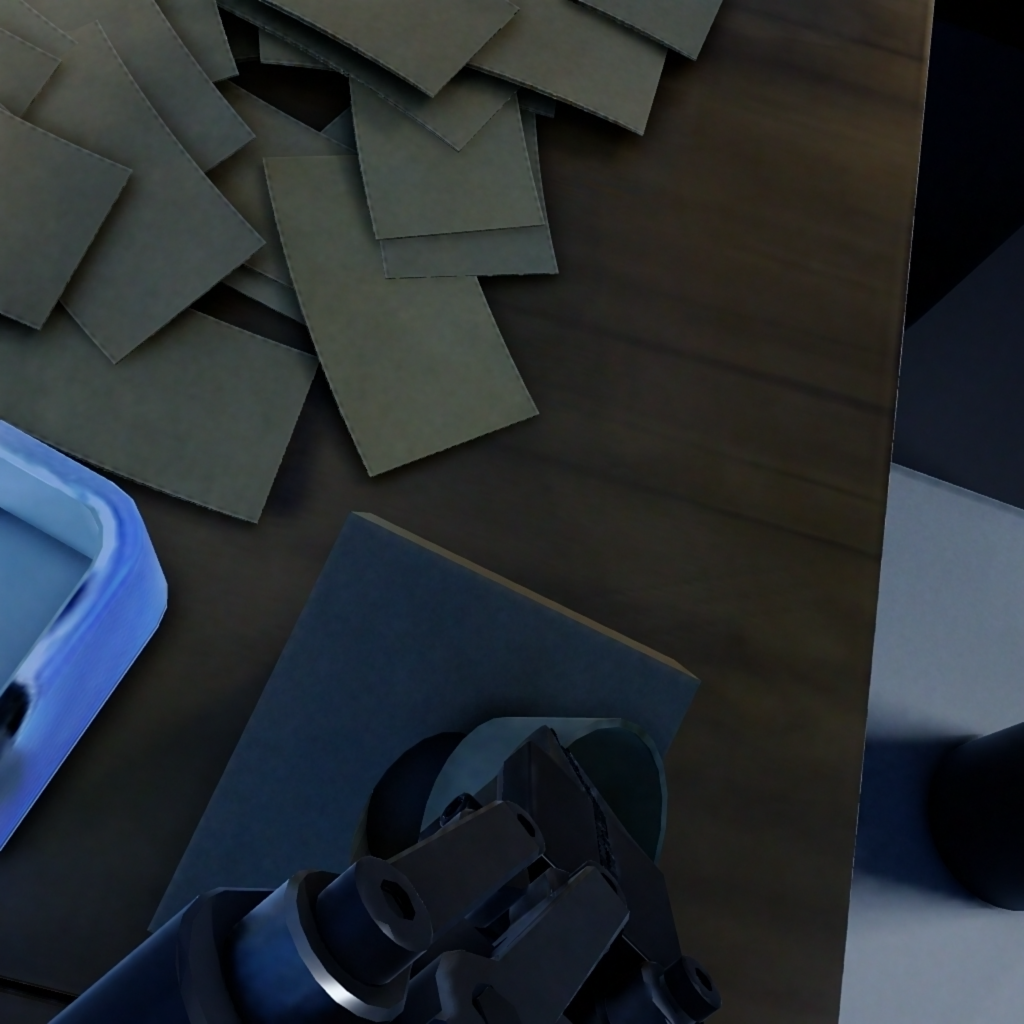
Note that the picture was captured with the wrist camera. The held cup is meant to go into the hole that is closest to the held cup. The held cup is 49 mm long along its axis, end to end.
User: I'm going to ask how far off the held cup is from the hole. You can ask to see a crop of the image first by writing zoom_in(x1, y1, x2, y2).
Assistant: zoom_in(190, 534, 680, 1024)
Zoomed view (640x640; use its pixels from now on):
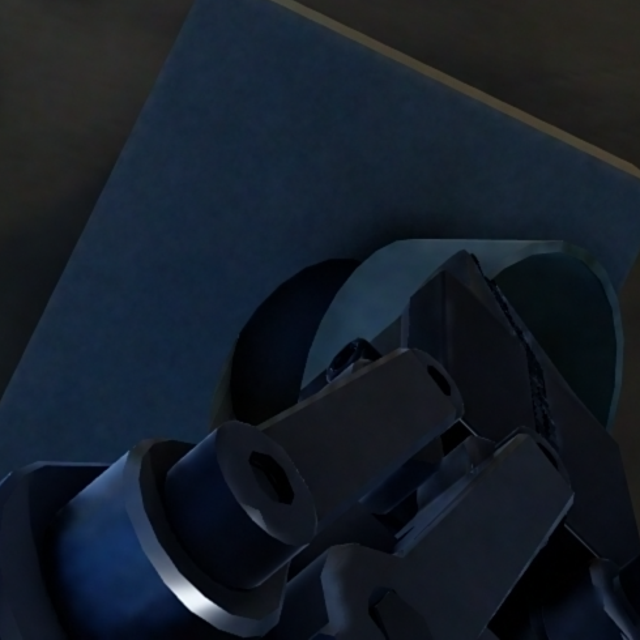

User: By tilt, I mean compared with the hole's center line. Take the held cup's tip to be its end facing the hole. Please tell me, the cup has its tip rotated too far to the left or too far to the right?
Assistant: Too far to the left.

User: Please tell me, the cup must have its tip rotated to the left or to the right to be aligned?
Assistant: To the right.

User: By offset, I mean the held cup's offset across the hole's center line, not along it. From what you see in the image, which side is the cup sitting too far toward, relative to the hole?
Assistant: The right

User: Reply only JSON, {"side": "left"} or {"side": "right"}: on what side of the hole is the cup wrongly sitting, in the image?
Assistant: {"side": "right"}

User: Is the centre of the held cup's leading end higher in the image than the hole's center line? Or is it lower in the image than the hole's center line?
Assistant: higher

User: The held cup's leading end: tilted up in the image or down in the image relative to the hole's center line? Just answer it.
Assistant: down

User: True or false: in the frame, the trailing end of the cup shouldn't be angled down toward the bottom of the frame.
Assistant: False
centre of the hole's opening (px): [304, 385]
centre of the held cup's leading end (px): [377, 357]
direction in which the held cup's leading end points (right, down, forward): [-0.35, 0.09, 0.93]
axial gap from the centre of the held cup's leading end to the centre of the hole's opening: 11.3 mm
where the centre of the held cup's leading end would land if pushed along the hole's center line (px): [378, 338]
